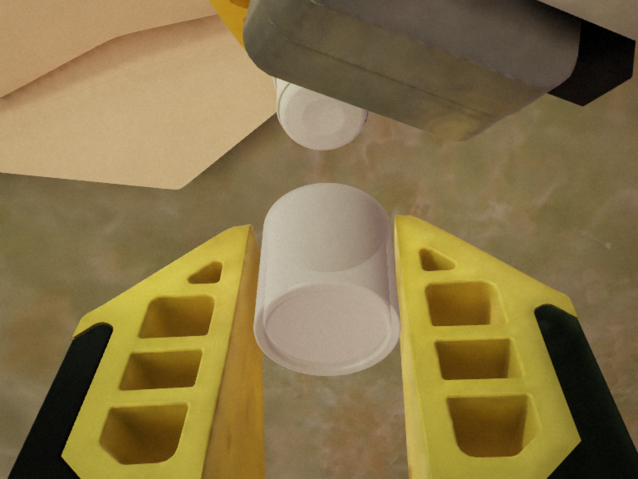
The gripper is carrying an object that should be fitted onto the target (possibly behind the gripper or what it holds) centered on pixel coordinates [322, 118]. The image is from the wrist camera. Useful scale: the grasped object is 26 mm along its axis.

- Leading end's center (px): [326, 230]
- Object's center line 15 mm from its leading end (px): [327, 286]
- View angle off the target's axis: 33.8°
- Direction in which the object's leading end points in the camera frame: [0.01, -0.69, 0.72]
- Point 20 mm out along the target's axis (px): [321, 170]
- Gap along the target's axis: 37.6 mm
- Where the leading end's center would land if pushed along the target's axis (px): [327, 123]

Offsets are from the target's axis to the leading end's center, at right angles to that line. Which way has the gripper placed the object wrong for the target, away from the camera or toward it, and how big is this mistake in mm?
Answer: Away from the camera, 1.6 mm.

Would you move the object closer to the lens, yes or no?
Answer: Yes

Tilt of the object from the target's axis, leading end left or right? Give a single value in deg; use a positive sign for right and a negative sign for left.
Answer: -0.4

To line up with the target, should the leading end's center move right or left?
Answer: Left

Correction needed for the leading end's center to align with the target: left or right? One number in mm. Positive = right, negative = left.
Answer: -1.2
